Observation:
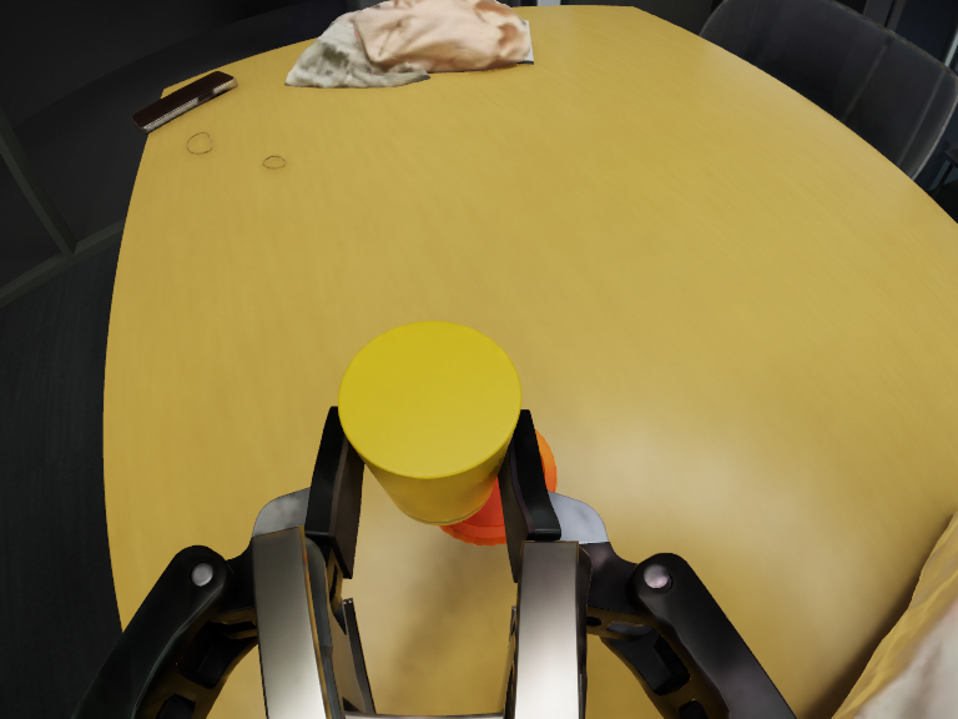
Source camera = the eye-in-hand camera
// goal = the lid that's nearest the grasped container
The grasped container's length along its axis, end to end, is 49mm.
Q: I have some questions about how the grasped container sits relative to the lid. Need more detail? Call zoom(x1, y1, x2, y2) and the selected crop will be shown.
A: zoom(220, 290, 580, 650)
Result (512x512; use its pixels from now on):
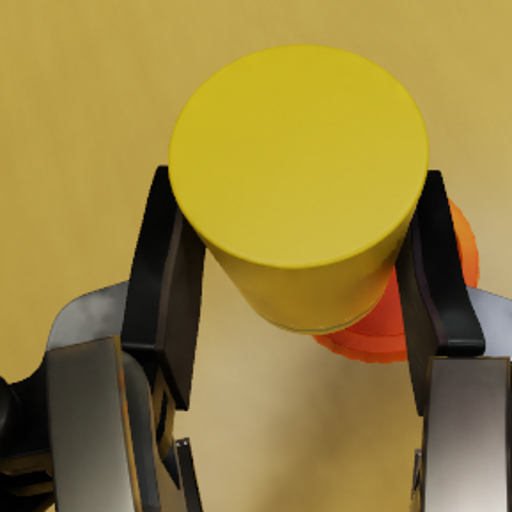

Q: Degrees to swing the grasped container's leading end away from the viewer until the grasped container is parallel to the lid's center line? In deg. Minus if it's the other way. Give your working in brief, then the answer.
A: Leading end at (313, 261)
30 mm back along its center line: (304, 199)
If it were straight, that would be at (301, 202)
The difference has a component of 3.5 px away from the viewer
At about 4.94 px/mm, that's 3.5 / 4.94 = 0.7 mm
Its rear end leans asin(0.7 / 30) = 1° that way, so its leading end points toward the viewer
Answer: 1

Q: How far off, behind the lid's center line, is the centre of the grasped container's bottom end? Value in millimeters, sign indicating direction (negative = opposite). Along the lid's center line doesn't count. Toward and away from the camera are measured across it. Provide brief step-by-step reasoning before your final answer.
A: Leading end at (313, 261), lid at (381, 257)
Gap along the axis ≈ 13.7 mm
Pushed straight in, it lands at (317, 281)
Its miss has a component of 19.5 px toward the viewer
Scale that way ≈ 3.87 px/mm
Offset = 19.5 / 3.87 = 5.0 mm
Answer: -5.0

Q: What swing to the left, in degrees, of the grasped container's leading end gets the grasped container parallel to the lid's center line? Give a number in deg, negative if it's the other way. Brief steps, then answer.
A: Leading end at (313, 261)
30 mm back along its center line: (304, 199)
If it were straight, that would be at (301, 202)
The difference has a component of 2.7 px to the right
At about 5.5 px/mm, that's 2.7 / 5.5 = 0.5 mm
Its rear end leans asin(0.5 / 30) = 1° that way, so its leading end points to the left
Answer: -1

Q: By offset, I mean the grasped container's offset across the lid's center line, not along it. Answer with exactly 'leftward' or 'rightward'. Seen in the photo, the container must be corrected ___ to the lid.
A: rightward

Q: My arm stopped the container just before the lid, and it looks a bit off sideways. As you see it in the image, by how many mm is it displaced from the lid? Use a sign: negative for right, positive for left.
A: +15.8 mm

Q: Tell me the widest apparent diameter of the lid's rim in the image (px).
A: 160

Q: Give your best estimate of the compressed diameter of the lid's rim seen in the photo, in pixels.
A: 146

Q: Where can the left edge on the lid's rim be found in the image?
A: (300, 262)

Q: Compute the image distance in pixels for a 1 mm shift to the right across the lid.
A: 4.1

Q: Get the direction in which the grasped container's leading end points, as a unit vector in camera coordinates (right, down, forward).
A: [-0.02, 0.59, 0.81]
